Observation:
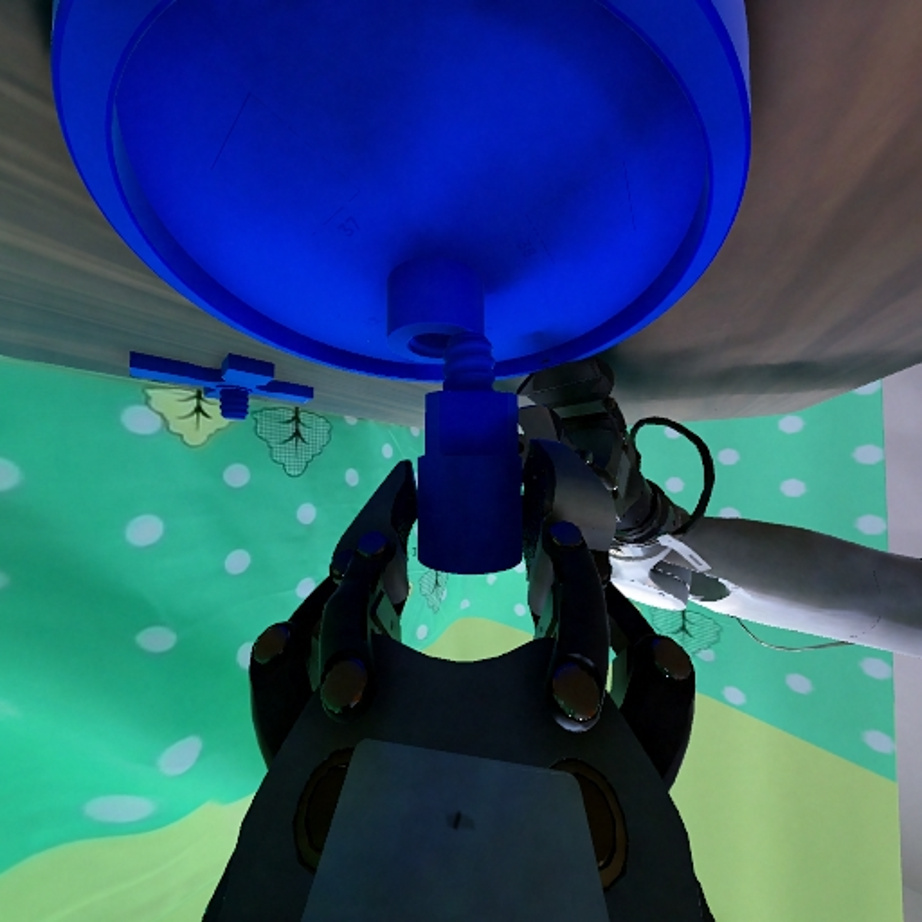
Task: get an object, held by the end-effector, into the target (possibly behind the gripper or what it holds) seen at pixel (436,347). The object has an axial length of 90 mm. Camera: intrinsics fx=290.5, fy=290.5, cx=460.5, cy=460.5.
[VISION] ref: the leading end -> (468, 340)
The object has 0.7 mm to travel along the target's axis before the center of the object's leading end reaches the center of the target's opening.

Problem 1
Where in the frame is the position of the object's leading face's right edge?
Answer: (489, 340)
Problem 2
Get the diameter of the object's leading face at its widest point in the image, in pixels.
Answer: 42 px
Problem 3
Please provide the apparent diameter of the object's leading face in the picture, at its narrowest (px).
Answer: 18 px
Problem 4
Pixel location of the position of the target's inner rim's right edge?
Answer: (465, 347)
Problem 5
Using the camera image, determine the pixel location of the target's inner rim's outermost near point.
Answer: (435, 333)
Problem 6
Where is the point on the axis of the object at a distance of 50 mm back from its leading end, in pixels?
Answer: (469, 458)
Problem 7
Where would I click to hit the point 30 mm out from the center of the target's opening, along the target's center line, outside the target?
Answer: (436, 413)
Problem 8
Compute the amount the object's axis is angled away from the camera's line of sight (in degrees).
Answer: 67 deg
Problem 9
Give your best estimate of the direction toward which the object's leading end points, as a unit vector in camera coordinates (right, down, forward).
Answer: [0.00, -1.00, 0.02]
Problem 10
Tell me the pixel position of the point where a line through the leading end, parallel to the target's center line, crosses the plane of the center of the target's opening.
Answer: (468, 338)
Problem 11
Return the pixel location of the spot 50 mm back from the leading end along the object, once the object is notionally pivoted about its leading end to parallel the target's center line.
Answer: (468, 458)
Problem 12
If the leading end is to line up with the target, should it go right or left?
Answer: left
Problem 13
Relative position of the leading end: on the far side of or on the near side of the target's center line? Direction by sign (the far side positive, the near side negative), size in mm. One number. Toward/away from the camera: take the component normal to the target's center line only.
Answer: -9
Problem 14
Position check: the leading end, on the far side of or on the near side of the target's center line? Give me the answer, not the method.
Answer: near side
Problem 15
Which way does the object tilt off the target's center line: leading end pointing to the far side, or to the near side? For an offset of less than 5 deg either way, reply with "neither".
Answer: neither
